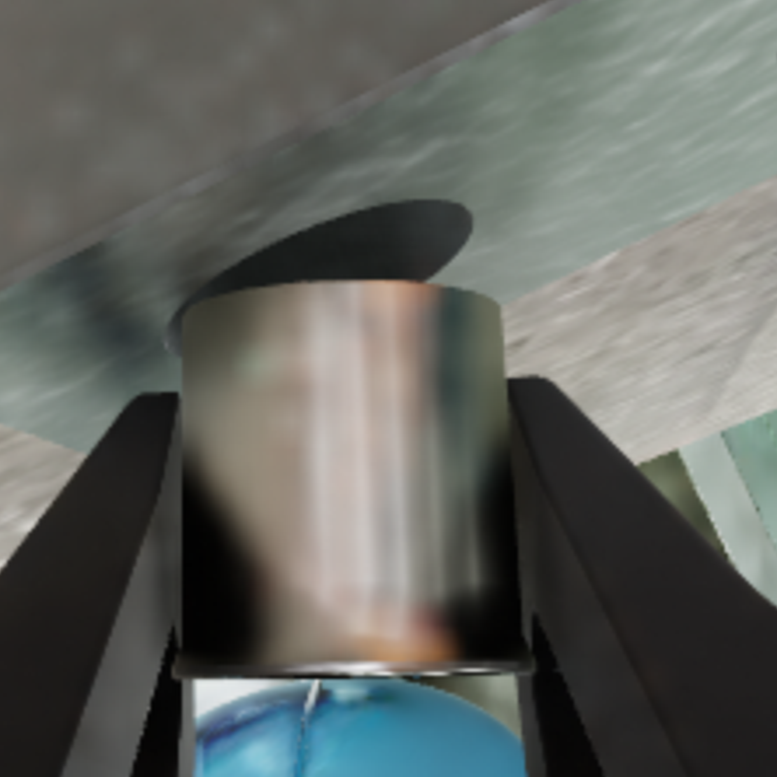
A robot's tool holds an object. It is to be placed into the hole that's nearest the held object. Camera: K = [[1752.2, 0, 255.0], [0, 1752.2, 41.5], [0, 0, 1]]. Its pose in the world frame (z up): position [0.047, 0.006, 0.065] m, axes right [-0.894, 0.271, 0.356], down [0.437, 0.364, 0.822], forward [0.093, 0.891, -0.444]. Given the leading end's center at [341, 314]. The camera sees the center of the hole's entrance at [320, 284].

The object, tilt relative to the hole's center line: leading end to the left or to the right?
right
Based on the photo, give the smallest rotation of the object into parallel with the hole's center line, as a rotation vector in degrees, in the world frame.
[2, -21, 0]
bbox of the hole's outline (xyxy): [164, 199, 473, 361]
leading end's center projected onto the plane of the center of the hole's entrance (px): [317, 259]
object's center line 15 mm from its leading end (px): [350, 575]
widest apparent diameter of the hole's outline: 332 px
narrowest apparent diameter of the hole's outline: 106 px
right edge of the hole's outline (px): [473, 219]
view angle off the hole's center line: 72°
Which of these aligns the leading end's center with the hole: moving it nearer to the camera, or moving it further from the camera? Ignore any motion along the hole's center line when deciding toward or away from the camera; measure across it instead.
further
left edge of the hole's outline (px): [167, 350]
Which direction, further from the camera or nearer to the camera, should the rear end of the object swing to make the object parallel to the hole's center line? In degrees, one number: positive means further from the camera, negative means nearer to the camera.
-5
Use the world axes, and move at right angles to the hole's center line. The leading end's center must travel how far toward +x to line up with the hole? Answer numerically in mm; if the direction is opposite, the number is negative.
1.0
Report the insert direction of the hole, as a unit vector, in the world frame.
[0.00, 0.00, -1.00]
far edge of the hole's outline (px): [339, 329]
